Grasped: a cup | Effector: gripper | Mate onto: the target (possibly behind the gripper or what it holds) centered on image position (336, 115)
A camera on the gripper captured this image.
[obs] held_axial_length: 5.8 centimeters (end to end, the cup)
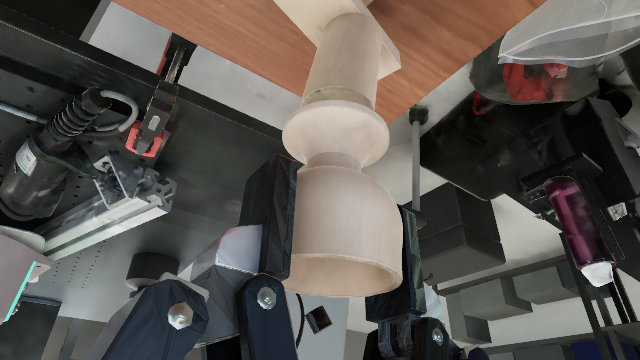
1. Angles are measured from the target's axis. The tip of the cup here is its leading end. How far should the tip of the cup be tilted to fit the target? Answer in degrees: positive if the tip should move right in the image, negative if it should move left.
-2°
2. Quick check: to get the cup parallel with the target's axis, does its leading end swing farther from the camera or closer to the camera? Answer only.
farther
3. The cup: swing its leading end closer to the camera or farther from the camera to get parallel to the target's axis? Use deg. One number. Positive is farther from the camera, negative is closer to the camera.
3
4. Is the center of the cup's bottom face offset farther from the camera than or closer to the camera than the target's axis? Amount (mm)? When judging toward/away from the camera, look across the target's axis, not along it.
closer, 2.2 mm
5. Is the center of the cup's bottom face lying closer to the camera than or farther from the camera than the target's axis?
closer
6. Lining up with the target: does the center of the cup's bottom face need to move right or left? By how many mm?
right, 0.1 mm
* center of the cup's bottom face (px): (335, 134)
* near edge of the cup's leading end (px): (335, 97)
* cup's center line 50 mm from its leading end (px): (329, 257)
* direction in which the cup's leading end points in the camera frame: [0.06, -0.86, 0.50]
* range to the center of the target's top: 16.0 cm
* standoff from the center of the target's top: 12.1 mm
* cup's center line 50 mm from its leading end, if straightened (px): (334, 254)
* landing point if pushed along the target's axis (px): (335, 111)
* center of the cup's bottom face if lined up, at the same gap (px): (336, 137)
